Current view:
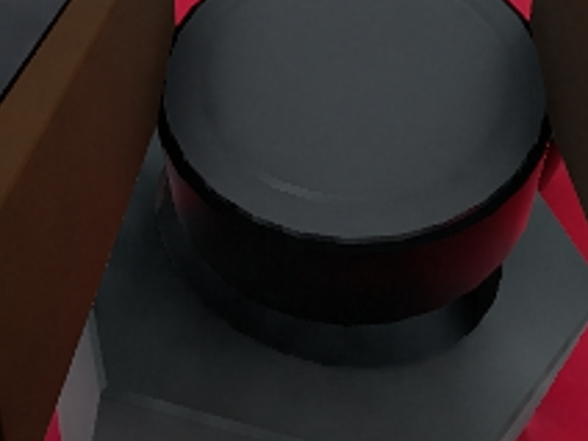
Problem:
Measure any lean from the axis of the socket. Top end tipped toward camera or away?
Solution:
toward

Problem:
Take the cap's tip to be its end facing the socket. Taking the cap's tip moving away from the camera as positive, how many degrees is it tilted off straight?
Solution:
14°

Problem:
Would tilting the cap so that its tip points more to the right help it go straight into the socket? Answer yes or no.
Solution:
no
